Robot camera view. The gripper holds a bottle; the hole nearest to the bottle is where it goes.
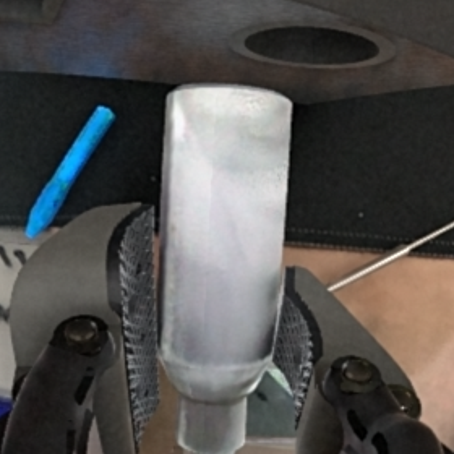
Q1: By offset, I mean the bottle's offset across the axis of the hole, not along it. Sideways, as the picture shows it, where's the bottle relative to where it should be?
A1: Too far left

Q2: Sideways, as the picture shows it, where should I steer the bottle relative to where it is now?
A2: Further right

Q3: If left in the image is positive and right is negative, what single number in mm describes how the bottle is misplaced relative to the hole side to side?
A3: +19.3 mm

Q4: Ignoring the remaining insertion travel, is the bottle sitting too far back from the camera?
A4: Yes.

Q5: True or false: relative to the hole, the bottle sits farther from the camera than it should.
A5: True
